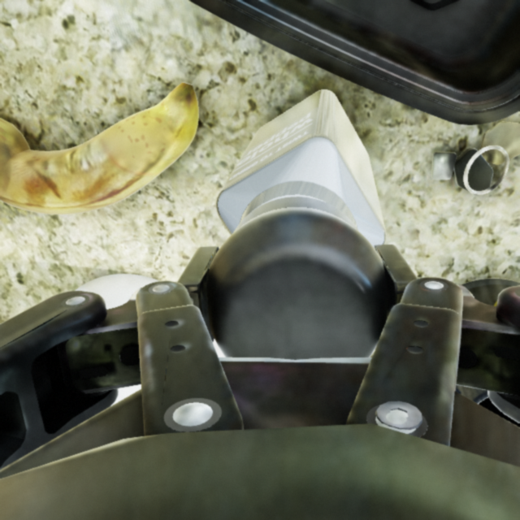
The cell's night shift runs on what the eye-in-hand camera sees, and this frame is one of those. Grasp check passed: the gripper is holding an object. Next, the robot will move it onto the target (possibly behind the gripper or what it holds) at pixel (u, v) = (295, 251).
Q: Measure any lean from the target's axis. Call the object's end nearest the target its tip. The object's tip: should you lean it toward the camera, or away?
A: toward
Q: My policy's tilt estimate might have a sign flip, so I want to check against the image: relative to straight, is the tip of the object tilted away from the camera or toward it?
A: The tip is tilted away from the camera.
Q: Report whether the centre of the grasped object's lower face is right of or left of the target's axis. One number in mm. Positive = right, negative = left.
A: +0.8
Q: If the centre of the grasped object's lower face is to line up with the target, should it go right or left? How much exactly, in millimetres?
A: Left, 0.8 mm
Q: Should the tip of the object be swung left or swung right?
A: It should be swung right.
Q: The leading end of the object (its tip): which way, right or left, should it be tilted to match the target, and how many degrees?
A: Right, 4°
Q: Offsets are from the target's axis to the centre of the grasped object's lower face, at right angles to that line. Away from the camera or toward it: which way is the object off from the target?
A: away
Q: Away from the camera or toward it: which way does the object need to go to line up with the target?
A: toward
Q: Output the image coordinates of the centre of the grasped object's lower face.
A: [295, 263]
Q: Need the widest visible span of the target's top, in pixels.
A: 122 px
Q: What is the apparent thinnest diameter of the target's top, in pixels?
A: 108 px
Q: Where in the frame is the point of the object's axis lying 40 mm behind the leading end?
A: [296, 322]
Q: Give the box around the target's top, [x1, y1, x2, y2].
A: [236, 194, 356, 302]
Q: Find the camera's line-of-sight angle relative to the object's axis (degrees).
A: 23°
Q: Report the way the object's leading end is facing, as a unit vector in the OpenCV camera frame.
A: [0.06, -0.38, 0.92]
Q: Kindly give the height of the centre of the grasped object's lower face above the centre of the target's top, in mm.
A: 5.7 mm
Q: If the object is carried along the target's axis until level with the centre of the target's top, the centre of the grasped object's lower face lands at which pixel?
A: [296, 256]
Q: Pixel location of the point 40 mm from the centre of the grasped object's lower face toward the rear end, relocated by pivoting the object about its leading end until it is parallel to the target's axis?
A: [285, 334]
